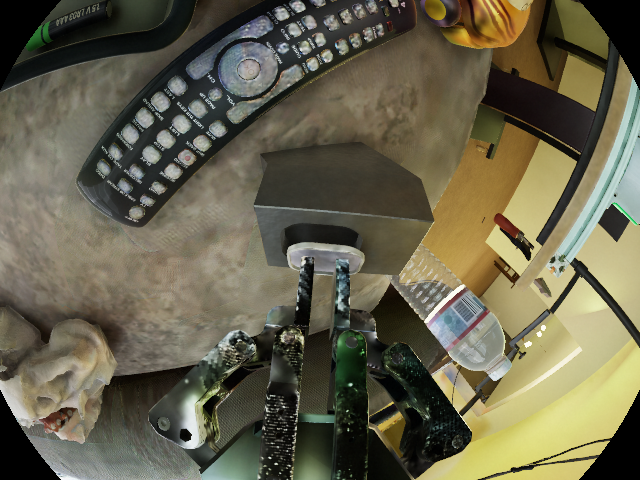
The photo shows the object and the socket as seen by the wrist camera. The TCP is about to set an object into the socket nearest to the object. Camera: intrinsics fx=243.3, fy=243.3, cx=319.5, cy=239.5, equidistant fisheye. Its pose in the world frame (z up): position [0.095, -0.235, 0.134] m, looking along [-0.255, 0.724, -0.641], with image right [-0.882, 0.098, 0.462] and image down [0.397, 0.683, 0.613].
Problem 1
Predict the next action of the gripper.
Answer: Tilt the object's back end 8° toward the camera, pivoting on its leading end. Move the object 2.9 mm left and 5.8 mm toward the camera. Then push it straight in.
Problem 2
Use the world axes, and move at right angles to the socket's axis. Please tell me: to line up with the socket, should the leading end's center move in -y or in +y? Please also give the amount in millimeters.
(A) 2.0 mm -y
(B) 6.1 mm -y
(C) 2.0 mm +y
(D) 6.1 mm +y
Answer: B
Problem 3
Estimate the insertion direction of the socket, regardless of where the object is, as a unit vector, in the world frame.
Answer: [-0.52, -0.12, -0.84]
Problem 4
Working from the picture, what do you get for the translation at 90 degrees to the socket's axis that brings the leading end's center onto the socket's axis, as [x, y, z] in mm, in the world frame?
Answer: [2.2, -6.1, -0.5]
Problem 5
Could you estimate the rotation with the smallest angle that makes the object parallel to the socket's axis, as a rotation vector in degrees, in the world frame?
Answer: [6, -2, -4]
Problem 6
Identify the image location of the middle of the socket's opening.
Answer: [320, 246]
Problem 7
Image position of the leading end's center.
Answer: [325, 258]
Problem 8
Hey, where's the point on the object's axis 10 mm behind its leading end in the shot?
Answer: [323, 275]
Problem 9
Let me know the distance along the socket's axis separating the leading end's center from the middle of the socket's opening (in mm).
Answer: 3.2 mm
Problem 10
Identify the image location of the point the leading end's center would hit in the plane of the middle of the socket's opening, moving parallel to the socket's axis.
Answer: [325, 253]
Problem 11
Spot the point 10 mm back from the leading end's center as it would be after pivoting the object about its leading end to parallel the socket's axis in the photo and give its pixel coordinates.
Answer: [324, 274]
